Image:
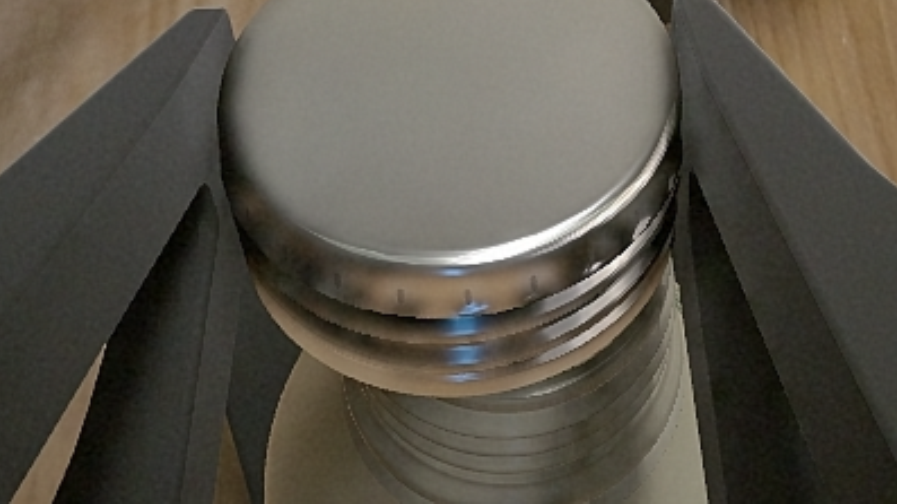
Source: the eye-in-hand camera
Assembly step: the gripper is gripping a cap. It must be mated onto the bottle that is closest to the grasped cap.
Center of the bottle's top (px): (508, 246)
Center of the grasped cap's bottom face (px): (461, 199)
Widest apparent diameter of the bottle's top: 329 px
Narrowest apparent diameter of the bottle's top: 285 px
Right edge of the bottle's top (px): (670, 233)
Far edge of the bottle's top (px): (497, 115)
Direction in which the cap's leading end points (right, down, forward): [0.00, 0.70, 0.71]
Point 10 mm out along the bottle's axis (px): (505, 191)
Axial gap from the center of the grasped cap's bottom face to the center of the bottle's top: 16.2 mm
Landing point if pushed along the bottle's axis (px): (469, 290)
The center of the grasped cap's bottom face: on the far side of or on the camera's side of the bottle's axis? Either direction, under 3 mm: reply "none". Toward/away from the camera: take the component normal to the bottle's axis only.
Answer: Camera's side
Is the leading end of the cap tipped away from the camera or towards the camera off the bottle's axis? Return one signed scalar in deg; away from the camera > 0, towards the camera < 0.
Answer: -3
